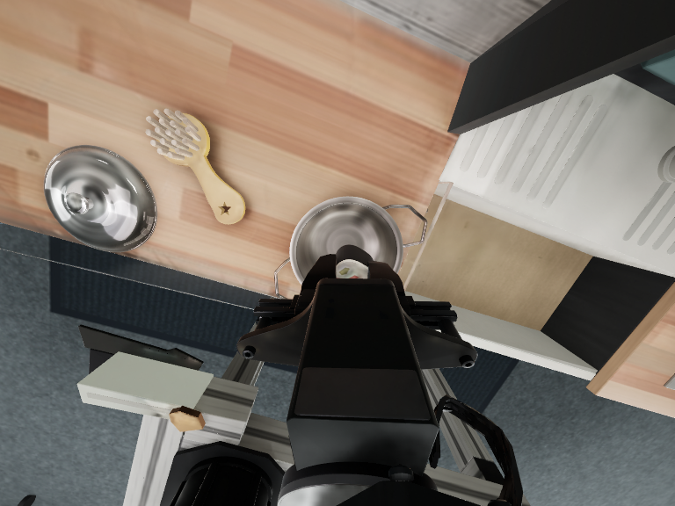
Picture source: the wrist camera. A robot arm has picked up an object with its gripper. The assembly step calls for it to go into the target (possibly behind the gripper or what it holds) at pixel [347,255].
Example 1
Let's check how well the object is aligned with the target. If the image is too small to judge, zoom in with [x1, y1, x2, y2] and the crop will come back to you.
[230, 140, 400, 310]
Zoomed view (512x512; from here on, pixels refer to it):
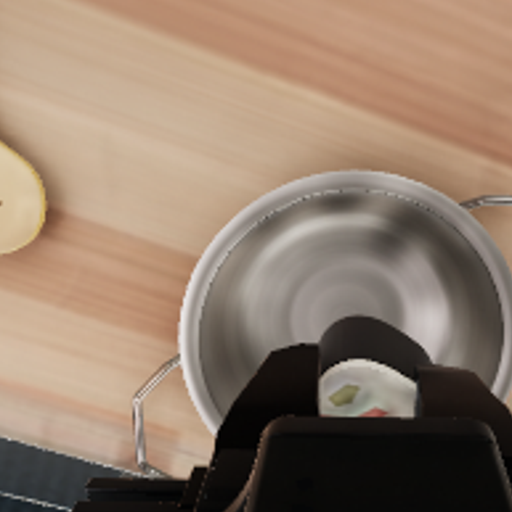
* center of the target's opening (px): [352, 347]
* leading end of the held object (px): [361, 376]
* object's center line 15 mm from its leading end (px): [361, 412]
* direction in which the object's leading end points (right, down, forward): [0.05, -0.50, 0.86]
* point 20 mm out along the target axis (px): [358, 371]
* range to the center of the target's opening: 18.4 cm
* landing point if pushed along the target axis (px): [354, 348]
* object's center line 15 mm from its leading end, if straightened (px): [367, 399]
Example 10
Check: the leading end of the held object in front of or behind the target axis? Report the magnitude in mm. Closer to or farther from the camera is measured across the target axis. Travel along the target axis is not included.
behind, 0.3 mm
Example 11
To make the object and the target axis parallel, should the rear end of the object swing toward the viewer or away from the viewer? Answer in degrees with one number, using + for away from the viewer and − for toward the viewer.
-12.1
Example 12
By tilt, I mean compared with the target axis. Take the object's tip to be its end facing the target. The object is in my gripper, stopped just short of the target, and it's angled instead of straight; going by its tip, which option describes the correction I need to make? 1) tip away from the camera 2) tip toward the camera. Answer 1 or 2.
1
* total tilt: 14.2 deg
